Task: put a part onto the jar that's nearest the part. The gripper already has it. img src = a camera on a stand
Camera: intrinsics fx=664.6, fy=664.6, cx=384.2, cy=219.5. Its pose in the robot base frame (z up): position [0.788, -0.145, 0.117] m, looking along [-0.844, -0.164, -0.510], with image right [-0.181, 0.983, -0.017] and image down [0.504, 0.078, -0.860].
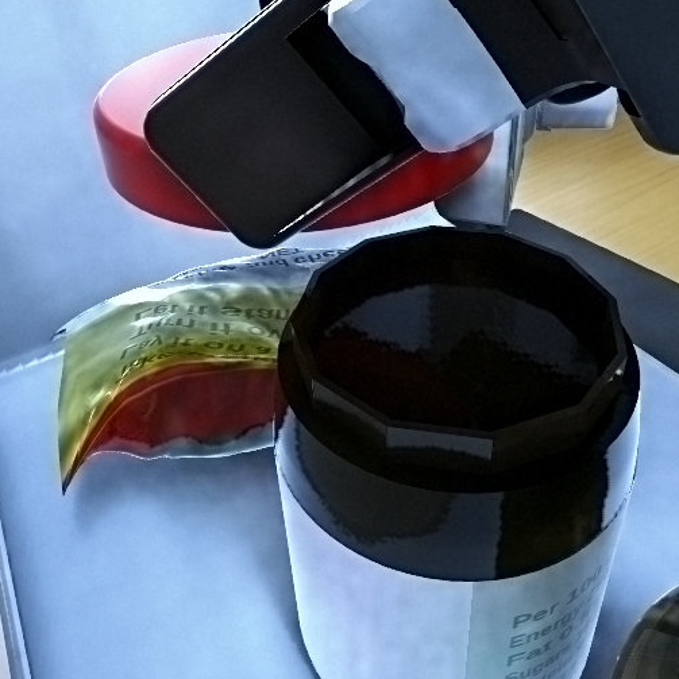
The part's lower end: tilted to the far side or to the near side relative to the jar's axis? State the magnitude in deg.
0.5° to the far side

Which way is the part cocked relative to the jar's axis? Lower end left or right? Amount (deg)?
0.8° right

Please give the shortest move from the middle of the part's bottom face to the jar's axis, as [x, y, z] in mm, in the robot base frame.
[7.8, 27.8, 0.0]

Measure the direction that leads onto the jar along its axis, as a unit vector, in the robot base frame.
[0.00, 0.00, -1.00]

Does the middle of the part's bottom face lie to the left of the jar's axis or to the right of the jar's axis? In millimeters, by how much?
25.7 mm left

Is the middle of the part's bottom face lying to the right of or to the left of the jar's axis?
Left

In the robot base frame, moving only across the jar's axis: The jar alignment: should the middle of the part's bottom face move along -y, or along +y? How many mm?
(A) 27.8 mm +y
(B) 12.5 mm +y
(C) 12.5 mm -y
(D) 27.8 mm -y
A

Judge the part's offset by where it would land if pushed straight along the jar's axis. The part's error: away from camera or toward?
Away from the camera.

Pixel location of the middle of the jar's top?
(456, 309)

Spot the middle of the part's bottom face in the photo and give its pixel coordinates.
(303, 135)

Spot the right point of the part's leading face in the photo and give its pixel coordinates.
(491, 128)

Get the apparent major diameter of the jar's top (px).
333

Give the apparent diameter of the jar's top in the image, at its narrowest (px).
208

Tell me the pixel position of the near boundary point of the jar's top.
(478, 440)

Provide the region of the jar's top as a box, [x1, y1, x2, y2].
[293, 226, 625, 436]

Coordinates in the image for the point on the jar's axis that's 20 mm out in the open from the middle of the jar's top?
(460, 210)

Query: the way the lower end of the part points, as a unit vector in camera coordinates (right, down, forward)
[0.03, 0.85, 0.52]

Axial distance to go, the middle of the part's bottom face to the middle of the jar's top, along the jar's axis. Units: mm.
28.0 mm

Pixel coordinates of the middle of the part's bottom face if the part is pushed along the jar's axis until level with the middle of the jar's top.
(315, 270)

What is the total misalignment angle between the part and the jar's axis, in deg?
1.0
